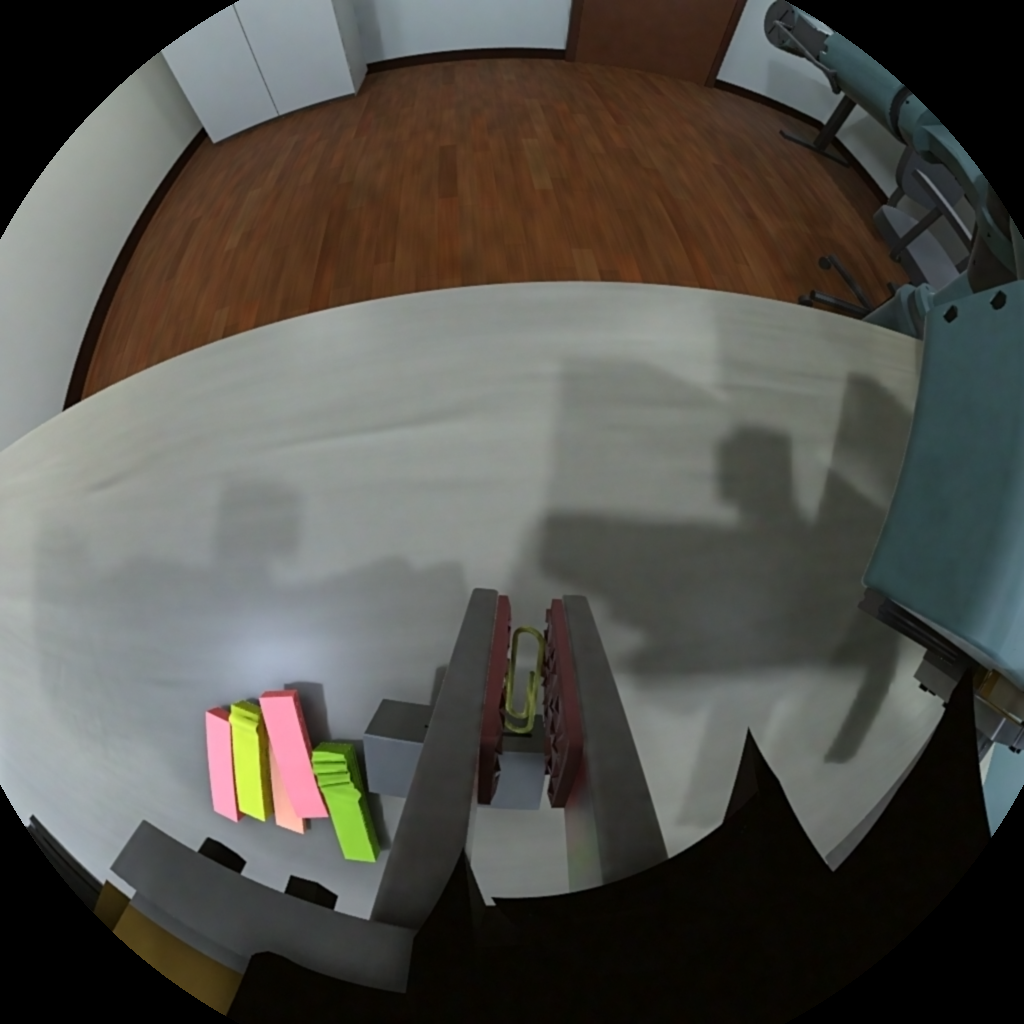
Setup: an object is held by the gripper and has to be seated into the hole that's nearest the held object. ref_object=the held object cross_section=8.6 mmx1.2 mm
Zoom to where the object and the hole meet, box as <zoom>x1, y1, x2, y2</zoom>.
<zoom>430, 590, 600, 760</zoom>
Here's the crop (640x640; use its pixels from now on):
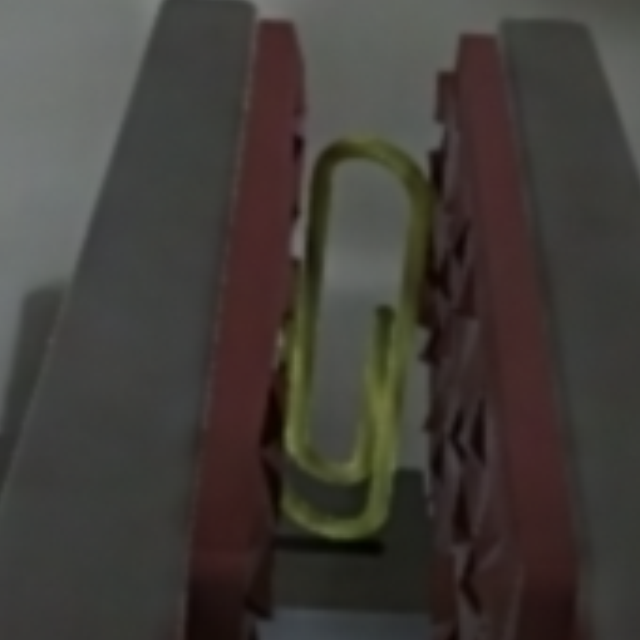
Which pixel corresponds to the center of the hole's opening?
(317, 545)
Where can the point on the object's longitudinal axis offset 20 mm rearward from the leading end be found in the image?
(346, 315)
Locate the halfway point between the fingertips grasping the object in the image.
(364, 145)
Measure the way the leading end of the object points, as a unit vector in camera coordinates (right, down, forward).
[-0.07, 0.94, 0.32]
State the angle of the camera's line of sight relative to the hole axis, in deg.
54
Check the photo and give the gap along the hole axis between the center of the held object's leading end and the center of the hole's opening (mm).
3
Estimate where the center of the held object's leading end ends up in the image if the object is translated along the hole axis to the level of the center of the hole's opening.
(317, 560)
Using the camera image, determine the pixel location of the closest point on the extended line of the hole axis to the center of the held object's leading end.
(321, 515)
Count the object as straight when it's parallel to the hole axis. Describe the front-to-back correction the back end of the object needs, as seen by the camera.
Leaning away from the camera
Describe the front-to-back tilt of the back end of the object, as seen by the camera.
Leaning toward the camera
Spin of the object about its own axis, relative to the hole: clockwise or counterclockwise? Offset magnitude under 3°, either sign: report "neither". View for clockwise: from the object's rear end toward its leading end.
Clockwise
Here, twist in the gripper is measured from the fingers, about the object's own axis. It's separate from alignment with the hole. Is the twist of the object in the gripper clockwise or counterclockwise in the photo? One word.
clockwise
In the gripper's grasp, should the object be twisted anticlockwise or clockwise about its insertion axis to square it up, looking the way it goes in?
Anticlockwise
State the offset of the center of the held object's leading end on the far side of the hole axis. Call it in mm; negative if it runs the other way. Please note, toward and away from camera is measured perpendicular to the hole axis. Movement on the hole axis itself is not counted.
-2
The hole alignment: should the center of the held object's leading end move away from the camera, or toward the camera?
Away
